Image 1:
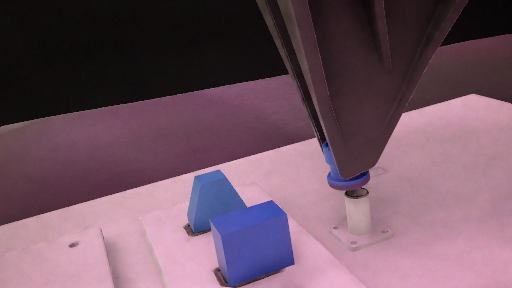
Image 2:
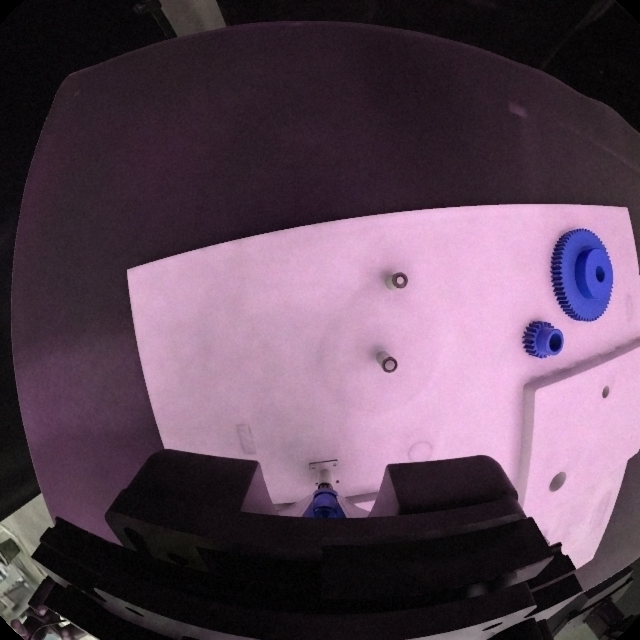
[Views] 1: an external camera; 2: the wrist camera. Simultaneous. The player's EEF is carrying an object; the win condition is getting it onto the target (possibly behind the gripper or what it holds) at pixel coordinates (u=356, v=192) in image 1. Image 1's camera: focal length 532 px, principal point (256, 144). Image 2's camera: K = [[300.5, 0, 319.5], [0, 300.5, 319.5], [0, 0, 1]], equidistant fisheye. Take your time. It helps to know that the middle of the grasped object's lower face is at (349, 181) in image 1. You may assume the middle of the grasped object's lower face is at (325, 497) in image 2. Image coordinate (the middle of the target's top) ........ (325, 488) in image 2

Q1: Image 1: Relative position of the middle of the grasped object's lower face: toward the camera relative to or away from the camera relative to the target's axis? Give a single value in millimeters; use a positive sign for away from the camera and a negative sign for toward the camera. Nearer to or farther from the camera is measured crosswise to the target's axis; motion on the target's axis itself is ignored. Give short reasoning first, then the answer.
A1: Image 1: leading end at (349, 181), target at (356, 192)
Image 2: leading end at (325, 497), target at (325, 488)
Let g be the gap along the axis, d the offset away from image 1's camera, and s the offset to the right in image 1
s ≈ -2.1 mm
In image 1 it looks 3.7 mm out along the axis: 0.9 g + 0.44 d = 3.7
In image 2 it looks 0.2 mm across the axis (right is positive): -0.95 d + 0.31 s = 0.2
Solving: g = 4.5 mm, d = -0.9 mm
So: -0.9
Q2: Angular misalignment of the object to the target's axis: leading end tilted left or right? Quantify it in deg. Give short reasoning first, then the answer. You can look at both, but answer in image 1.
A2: Leading end at (349, 181)
10 mm back along its center line: (344, 155)
If it were straight, that would be at (346, 154)
The difference has a component of 2.2 px left
At about 3.0 px/mm, that's 2.2 / 3.0 = 0.7 mm
Its rear end leans asin(0.7 / 10) = 4° that way, so its leading end points right
So: Right, 4°
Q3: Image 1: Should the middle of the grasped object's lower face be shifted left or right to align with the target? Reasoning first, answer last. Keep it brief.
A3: Leading end at (349, 181), target at (356, 192)
Gap along the axis ≈ 4.6 mm
Pushed straight on, it lands at (350, 193)
Its miss has a component of 6.2 px left
Scale that way ≈ 2.92 px/mm
Offset = 6.2 / 2.92 = 2.1 mm
So: Right
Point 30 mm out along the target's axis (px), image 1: (348, 110)
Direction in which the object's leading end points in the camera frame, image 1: [0.22, 0.91, 0.34]
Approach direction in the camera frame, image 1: [0.15, 0.93, 0.34]
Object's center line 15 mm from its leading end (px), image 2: (324, 515)
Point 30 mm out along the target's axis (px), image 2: (324, 524)
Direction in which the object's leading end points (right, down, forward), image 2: [0.04, -0.13, 0.99]
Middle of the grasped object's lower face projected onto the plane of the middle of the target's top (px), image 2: (325, 492)
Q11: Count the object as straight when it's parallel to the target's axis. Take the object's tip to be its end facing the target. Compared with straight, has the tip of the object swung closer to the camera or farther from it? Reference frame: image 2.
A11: closer
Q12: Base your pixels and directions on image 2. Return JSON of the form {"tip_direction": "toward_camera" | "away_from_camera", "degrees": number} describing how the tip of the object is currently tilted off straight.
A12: {"tip_direction": "toward_camera", "degrees": 4}
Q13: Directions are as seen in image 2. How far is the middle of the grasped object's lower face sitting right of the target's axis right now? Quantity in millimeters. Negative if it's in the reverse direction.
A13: +0.2
